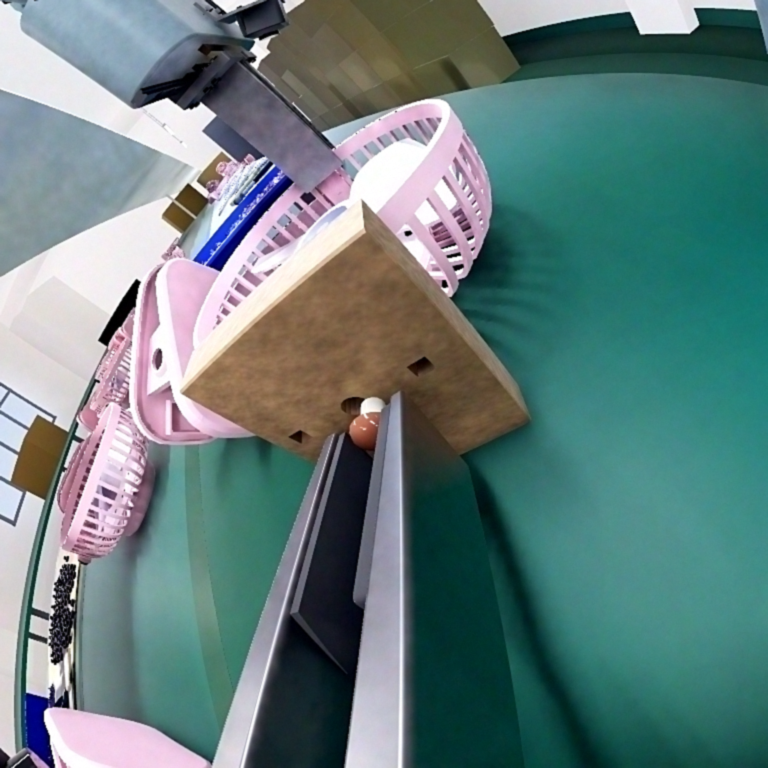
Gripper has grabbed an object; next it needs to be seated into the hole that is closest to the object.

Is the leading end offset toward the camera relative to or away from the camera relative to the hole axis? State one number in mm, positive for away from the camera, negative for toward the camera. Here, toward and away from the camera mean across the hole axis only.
-0.1
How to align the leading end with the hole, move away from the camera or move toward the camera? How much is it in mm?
Away, 0.1 mm
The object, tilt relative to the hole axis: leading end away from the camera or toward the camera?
Away
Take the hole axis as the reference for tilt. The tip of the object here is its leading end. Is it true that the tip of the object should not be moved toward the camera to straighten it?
No
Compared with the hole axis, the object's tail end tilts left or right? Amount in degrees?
Left, 2°
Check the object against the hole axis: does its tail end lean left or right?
Left
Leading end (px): (373, 407)
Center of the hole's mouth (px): (354, 406)
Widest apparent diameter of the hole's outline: 29 px
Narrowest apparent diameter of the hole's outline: 18 px
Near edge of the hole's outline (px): (354, 396)
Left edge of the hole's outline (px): (340, 406)
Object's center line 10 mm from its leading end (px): (374, 433)
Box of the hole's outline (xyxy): [340, 396, 369, 414]
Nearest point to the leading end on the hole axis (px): (355, 408)
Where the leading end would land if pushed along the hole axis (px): (373, 404)
